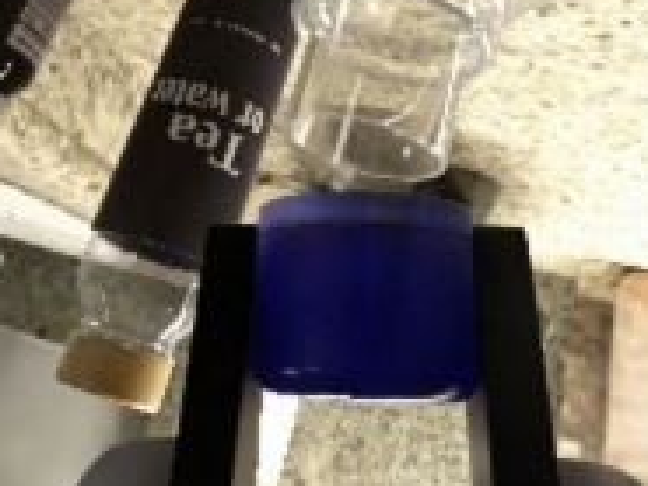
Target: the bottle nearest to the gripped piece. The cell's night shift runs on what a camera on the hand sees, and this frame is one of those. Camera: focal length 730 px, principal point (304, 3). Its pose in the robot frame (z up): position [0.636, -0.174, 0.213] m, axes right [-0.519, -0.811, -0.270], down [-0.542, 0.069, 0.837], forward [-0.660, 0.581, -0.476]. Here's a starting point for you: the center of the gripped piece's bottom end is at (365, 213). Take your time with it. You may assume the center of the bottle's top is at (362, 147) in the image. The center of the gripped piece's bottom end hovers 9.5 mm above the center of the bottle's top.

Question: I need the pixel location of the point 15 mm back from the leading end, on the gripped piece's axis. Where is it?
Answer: (365, 327)
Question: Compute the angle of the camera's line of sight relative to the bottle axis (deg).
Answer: 71.1
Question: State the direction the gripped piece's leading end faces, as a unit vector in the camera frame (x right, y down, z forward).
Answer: [0.04, -0.89, 0.45]
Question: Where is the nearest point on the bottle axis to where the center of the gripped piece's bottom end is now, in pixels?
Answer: (347, 208)
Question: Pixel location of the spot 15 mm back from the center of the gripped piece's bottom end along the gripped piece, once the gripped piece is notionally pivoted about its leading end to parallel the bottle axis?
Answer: (339, 322)
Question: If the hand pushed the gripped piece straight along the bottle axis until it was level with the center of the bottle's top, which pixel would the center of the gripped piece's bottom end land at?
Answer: (379, 152)
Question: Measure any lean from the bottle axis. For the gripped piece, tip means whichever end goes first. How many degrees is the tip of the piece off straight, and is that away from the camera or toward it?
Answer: 2.9°, toward the camera
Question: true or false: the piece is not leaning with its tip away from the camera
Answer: true
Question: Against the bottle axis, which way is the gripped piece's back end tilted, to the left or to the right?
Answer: right
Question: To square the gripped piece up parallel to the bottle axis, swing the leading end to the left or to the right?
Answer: right
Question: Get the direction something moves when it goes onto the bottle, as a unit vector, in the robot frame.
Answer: [0.00, 0.00, -1.00]
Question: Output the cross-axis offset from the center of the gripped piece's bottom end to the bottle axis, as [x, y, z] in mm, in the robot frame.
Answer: [1.4, 2.2, 0.0]
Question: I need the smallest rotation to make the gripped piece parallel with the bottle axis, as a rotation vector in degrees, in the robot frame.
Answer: [-10, 10, 0]
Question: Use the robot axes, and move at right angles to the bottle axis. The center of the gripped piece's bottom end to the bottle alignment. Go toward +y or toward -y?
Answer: +y
